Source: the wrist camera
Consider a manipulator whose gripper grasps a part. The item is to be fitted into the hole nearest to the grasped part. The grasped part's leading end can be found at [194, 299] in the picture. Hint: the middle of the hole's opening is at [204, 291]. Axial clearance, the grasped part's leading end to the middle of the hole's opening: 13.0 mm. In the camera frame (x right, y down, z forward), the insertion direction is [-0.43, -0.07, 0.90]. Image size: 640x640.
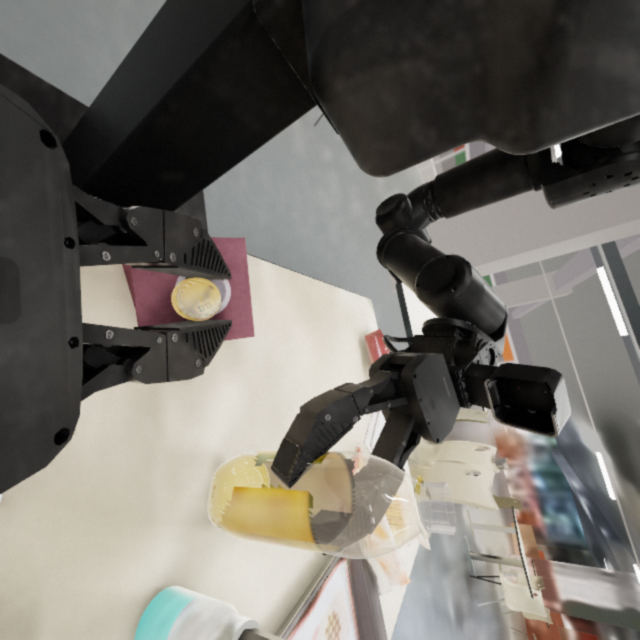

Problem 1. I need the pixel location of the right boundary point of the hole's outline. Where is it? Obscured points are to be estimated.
[225, 291]
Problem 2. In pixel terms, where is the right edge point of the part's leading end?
[216, 299]
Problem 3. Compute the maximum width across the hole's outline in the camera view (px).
45 px
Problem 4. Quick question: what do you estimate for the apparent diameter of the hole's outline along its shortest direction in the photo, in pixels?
42 px
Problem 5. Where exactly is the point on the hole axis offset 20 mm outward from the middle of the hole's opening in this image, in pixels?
[205, 290]
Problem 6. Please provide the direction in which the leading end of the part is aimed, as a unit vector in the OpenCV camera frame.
[-0.57, -0.07, 0.82]
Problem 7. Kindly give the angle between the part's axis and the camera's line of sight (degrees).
11°
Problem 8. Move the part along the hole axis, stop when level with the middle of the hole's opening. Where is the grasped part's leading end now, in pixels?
[194, 299]
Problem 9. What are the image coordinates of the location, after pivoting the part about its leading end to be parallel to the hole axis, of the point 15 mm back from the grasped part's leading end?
[195, 299]
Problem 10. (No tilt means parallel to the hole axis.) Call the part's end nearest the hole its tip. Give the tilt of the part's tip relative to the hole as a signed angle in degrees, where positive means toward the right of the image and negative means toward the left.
-9°
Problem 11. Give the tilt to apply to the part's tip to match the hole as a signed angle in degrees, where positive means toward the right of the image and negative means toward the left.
+9°
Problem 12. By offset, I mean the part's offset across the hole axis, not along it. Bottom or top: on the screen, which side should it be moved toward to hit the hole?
top
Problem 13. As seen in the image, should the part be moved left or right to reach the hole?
Right
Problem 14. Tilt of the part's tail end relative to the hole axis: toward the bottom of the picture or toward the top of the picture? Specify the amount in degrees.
0°
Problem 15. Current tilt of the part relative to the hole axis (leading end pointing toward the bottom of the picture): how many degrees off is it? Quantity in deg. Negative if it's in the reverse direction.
0
